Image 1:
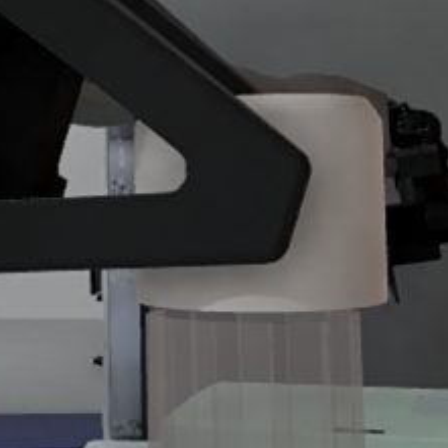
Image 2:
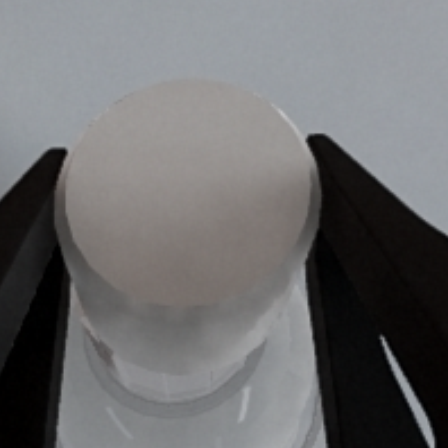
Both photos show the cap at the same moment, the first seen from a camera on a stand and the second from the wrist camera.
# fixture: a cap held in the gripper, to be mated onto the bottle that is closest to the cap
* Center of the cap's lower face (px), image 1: [258, 298]
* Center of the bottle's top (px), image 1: [252, 313]
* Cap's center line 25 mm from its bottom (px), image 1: [253, 130]
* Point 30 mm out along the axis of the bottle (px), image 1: [247, 115]
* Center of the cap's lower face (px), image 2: [186, 264]
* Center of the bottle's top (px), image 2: [169, 279]
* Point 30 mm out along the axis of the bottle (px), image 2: [161, 204]
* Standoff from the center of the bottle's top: 2.3 mm
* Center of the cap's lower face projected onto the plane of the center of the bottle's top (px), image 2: [186, 269]
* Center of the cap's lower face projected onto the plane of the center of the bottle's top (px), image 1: [259, 315]
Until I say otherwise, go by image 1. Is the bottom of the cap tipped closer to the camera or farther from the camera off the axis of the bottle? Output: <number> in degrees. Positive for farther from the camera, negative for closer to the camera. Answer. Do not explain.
1
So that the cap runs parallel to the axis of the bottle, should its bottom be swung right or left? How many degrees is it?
0°
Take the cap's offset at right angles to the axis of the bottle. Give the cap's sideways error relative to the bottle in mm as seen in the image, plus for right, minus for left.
+1.0 mm
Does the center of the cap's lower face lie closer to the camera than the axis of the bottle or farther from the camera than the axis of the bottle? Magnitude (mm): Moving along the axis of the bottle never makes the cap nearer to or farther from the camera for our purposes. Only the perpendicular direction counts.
Closer, 3.2 mm
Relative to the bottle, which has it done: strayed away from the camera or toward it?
toward
